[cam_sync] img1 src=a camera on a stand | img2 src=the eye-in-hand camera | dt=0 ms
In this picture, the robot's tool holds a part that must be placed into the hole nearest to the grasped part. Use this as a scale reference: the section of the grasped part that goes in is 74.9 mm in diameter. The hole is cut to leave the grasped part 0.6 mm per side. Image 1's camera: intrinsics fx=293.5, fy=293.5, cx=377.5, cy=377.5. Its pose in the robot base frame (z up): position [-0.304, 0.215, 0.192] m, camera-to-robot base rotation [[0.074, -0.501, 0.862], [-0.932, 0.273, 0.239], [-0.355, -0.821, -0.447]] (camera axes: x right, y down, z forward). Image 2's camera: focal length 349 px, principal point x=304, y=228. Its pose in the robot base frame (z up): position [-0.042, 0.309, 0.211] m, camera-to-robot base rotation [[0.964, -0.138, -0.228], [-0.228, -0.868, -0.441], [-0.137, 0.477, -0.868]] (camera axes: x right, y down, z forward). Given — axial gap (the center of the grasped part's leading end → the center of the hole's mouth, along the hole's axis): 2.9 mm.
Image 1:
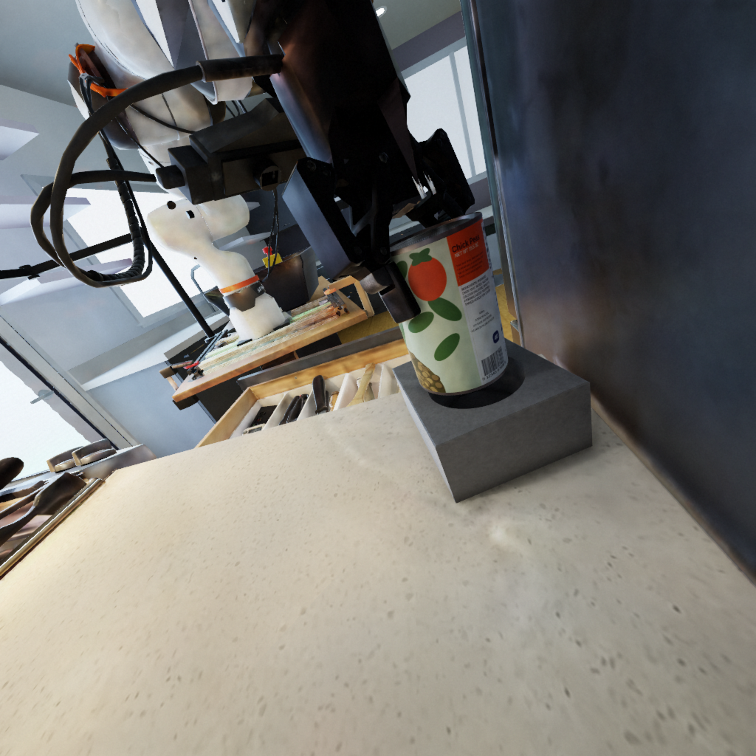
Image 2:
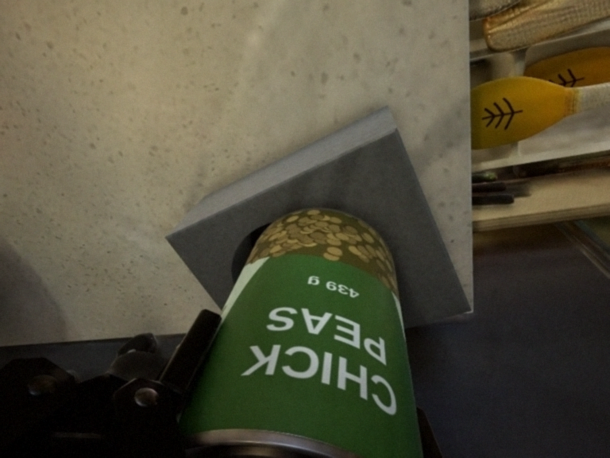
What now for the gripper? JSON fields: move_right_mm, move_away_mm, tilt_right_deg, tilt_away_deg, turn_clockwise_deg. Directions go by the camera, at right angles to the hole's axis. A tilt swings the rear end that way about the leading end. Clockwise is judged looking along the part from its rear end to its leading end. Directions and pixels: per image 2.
{"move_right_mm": -11.2, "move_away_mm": 11.9, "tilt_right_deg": 0, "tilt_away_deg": 0, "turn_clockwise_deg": 0}
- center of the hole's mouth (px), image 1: x=473, y=378
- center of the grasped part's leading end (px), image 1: x=461, y=369
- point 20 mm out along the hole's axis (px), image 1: x=468, y=357
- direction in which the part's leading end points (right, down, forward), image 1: [0.35, 0.82, 0.45]
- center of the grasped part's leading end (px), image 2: x=321, y=271
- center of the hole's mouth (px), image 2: x=298, y=281
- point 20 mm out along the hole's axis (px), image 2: x=292, y=305
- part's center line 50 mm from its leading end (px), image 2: x=309, y=344
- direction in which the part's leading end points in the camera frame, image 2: [0.14, -0.48, 0.87]
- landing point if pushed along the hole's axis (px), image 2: x=321, y=268
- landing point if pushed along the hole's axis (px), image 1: x=462, y=372
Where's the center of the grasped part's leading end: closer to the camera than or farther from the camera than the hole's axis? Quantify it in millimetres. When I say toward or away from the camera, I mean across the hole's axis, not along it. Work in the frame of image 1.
farther, 14.5 mm
